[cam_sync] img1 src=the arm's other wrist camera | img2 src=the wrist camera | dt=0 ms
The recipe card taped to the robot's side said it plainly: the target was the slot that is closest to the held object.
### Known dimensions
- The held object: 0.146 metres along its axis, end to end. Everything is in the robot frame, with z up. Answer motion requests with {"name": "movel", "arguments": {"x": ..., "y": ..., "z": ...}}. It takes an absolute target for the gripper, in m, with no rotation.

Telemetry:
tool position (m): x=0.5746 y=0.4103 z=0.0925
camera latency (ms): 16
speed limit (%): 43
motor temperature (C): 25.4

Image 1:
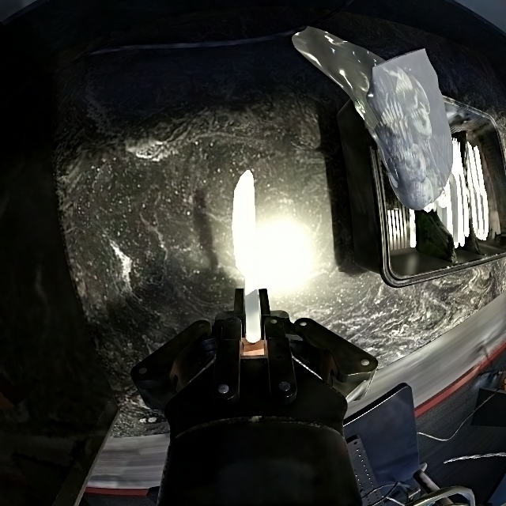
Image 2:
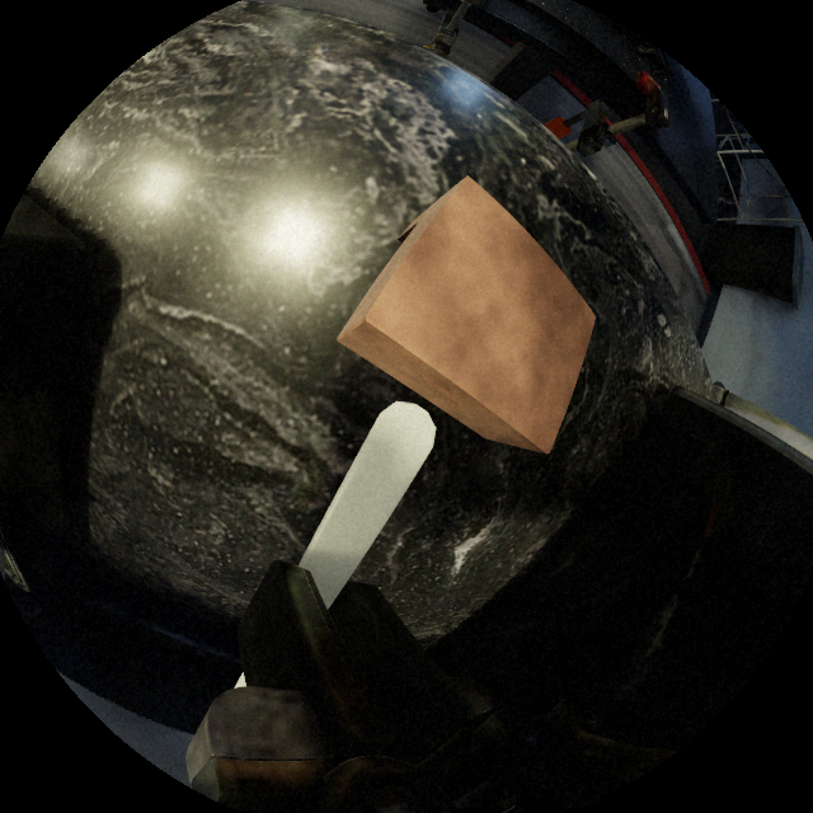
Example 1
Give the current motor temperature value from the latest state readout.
25.4 C
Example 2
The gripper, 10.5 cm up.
{"name": "movel", "arguments": {"x": 0.5746, "y": 0.4103, "z": 0.1975}}
